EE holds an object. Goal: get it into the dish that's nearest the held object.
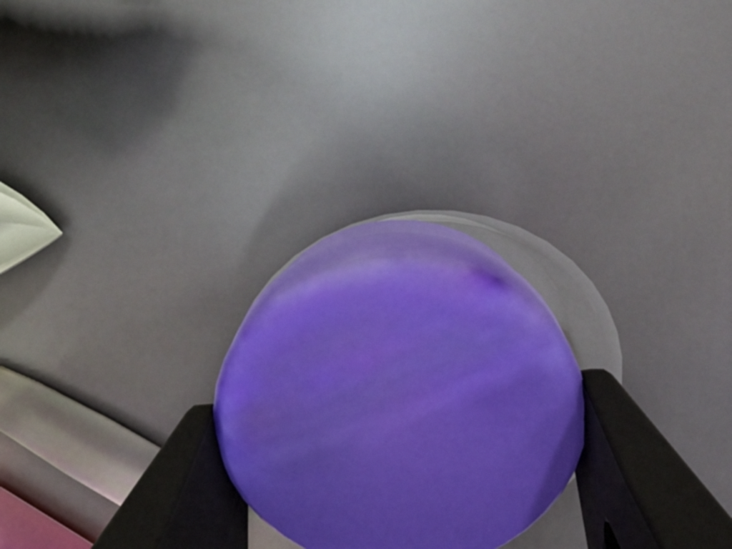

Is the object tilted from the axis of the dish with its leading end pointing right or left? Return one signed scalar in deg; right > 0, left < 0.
2
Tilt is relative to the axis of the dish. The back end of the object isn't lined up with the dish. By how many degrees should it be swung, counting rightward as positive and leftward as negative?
+2°
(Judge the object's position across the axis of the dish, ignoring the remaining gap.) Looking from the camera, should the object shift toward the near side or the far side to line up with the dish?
Far side
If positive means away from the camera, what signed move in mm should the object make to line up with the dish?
+14.2 mm
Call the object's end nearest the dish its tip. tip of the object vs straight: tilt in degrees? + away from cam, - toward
+4°
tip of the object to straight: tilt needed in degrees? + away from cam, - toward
-4°
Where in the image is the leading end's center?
[398, 354]
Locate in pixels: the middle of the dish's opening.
[425, 392]
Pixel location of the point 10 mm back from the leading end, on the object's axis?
[397, 393]
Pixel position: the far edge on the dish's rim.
[436, 530]
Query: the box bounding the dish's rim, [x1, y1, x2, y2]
[242, 221, 608, 529]
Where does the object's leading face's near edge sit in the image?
[385, 217]
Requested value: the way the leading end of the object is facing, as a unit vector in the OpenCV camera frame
[0.05, -0.36, 0.93]
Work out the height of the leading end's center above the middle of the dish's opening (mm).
11.3
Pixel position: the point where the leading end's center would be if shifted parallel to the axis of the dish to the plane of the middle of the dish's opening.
[395, 313]
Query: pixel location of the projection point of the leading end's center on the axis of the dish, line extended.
[430, 438]
